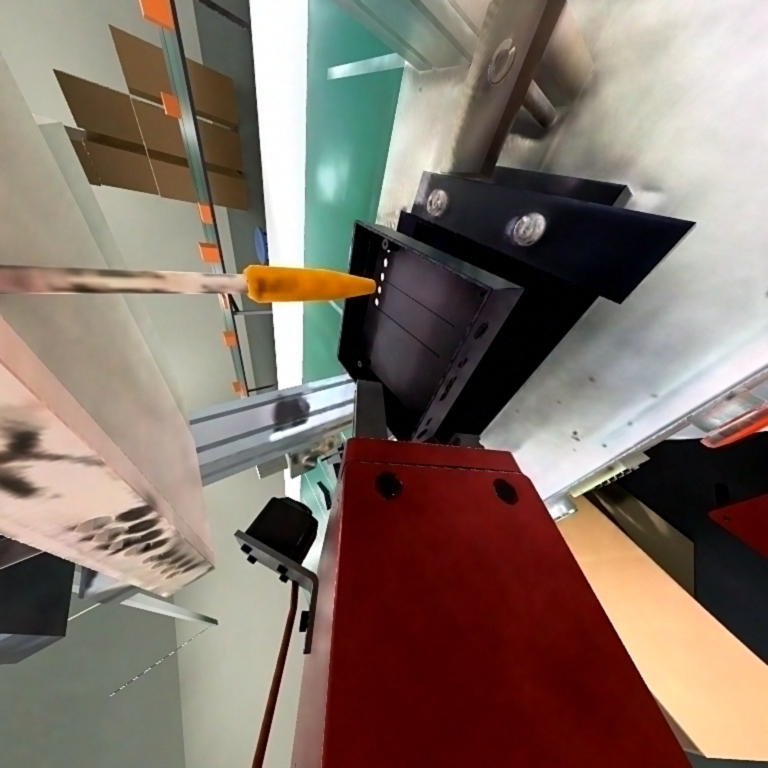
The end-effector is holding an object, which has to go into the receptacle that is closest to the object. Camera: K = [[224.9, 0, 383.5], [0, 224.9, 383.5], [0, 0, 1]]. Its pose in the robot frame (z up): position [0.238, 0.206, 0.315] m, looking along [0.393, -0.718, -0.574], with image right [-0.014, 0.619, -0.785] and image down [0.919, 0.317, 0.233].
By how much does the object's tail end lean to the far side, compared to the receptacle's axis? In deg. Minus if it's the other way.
-1

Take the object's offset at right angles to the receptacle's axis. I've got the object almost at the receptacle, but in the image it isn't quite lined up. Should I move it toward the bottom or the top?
top

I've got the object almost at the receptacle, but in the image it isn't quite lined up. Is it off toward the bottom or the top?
bottom

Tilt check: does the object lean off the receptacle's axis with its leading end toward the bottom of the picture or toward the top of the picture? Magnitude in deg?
up, 1 degree

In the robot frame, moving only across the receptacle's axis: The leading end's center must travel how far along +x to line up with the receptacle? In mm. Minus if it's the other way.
-2.8

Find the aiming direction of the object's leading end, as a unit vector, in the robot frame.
[-0.01, -0.01, -1.00]

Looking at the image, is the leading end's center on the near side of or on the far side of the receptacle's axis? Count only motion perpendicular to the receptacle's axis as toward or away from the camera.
far side

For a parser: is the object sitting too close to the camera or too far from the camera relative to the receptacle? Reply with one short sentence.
It is too far from the camera.

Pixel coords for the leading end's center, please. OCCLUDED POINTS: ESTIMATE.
[408, 334]

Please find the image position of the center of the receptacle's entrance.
[439, 328]

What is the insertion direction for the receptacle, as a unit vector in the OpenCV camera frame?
[0.78, -0.23, 0.57]

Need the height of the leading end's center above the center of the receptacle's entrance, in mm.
25.8 mm

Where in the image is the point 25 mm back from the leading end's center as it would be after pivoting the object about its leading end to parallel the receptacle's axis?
[380, 338]

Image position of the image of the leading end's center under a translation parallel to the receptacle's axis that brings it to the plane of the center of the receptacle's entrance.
[432, 330]
